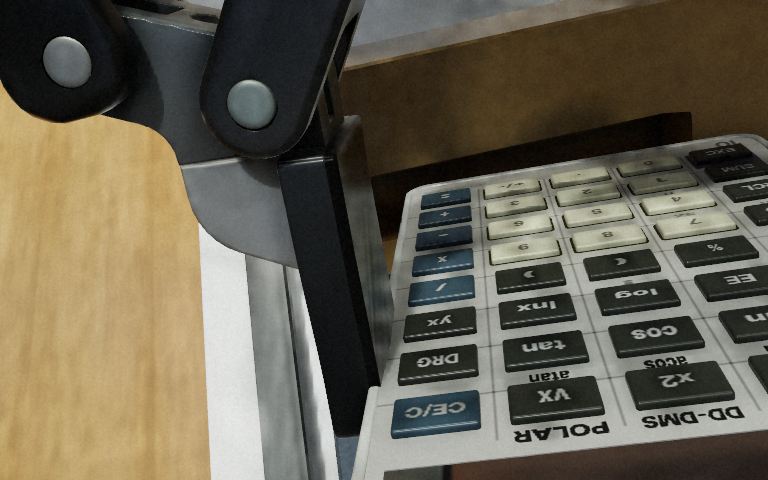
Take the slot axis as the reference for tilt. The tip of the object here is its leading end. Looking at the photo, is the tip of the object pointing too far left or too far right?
It's pointing too far right.
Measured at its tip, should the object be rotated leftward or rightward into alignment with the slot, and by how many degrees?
Leftward, 9°
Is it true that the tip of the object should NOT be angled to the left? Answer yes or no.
no
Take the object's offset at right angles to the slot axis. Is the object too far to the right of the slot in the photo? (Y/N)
Y
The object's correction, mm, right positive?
-8.2 mm
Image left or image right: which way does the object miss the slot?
Image right
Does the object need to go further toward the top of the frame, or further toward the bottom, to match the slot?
Further toward the bottom
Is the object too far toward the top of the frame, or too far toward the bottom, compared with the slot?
Too far toward the top
